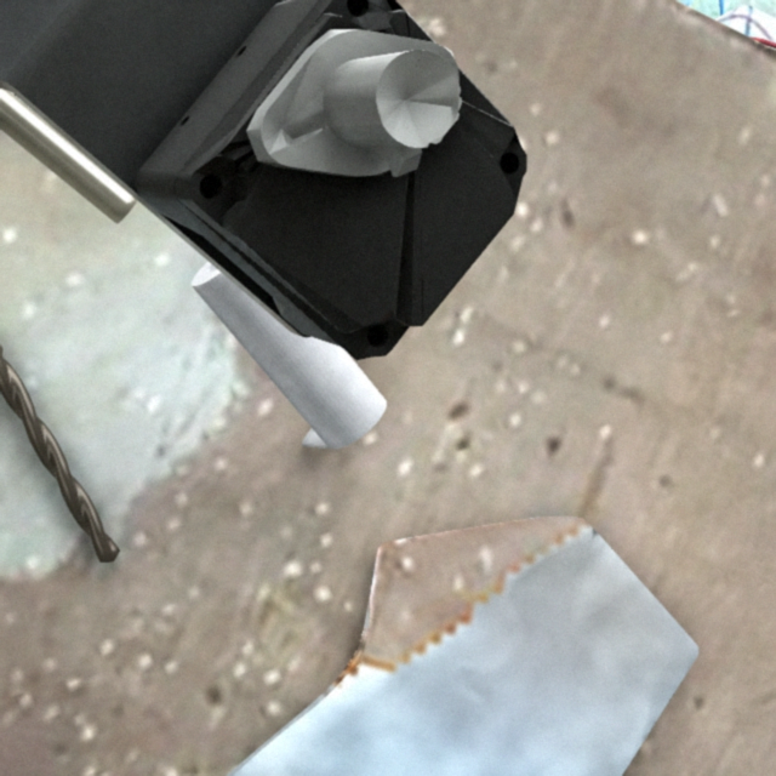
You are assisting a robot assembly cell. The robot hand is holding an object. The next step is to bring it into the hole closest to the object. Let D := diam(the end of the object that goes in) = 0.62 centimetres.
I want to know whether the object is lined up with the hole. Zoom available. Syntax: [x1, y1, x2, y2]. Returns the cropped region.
[0, 0, 370, 370]
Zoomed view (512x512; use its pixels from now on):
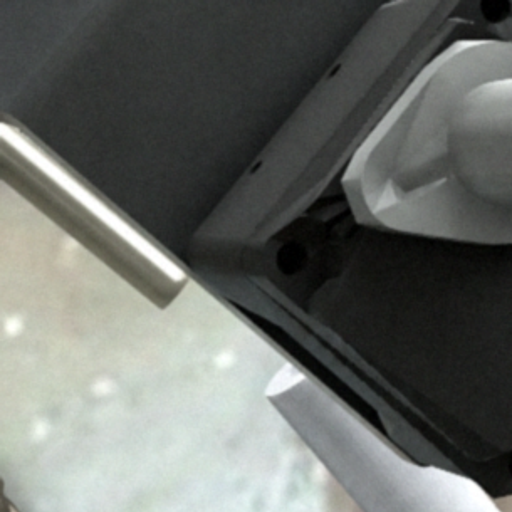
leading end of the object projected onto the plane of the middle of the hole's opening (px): (269, 402)
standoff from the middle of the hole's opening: 19.2 mm
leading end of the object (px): (176, 292)
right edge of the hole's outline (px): (327, 343)
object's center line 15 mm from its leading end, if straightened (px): (100, 202)
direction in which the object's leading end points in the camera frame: [0.72, 0.60, 0.34]
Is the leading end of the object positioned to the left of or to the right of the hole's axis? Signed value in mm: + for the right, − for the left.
-7.6
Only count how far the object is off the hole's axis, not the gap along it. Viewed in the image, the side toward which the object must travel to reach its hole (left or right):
Right
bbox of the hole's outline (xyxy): [286, 343, 328, 377]
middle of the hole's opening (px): (307, 360)
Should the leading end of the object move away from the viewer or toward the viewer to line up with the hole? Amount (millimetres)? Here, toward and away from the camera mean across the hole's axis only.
4.9 mm away
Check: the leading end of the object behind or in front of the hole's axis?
in front
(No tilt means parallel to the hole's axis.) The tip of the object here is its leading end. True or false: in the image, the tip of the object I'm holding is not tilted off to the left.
True
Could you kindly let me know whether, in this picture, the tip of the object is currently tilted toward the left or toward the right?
The tip is tilted toward the right.
